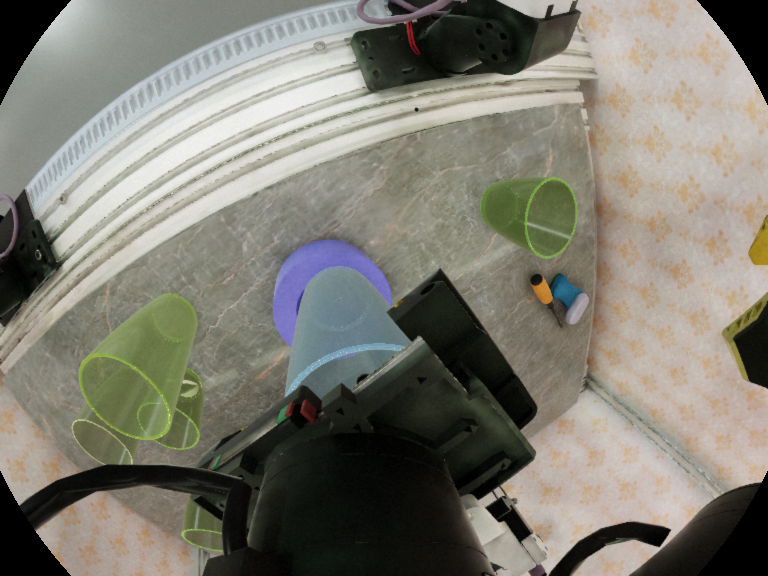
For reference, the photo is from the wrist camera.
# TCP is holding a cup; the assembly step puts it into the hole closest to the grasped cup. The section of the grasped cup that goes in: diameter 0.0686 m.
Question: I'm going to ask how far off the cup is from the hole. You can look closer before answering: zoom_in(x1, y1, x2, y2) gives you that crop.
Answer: zoom_in(240, 150, 480, 390)
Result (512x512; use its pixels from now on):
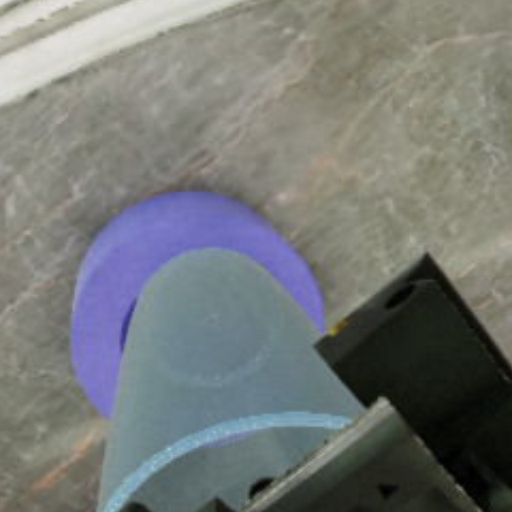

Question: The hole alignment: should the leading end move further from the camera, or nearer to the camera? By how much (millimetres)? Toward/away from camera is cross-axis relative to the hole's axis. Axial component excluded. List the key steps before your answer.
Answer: Leading end at x=209, y=319, hole at x=200, y=342
Gap along the axis ≈ 3.7 mm
Pushed straight in, it lands at x=208, y=316
Its miss has a component of 22.4 px nearer to the camera
Scale that way ≈ 2.09 px/mm
Offset = 22.4 / 2.09 = 10.7 mm
Answer: 10.7 mm further

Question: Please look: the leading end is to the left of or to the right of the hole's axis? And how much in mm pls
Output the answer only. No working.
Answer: 7.0 mm right

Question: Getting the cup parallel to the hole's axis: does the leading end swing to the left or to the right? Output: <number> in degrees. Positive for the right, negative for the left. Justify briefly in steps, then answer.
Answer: Leading end at x=209, y=319
50 mm back along its center line: x=223, y=377
If it were straight, that would be at x=232, y=375
The difference has a component of 8.6 px to the left
At about 2.84 px/mm, that's 8.6 / 2.84 = 3.0 mm
Its rear end leans asin(3.0 / 50) = 3° that way, so its leading end points to the right
Answer: -3

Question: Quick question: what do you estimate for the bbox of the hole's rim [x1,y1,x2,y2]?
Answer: [120, 266, 279, 411]

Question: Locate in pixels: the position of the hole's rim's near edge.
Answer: x=174, y=270

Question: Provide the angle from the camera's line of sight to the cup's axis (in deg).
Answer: 25

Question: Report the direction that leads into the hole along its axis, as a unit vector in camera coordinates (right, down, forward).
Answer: [-0.29, -0.36, 0.89]

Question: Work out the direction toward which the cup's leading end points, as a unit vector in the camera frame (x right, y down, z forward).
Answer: [-0.24, -0.37, 0.90]
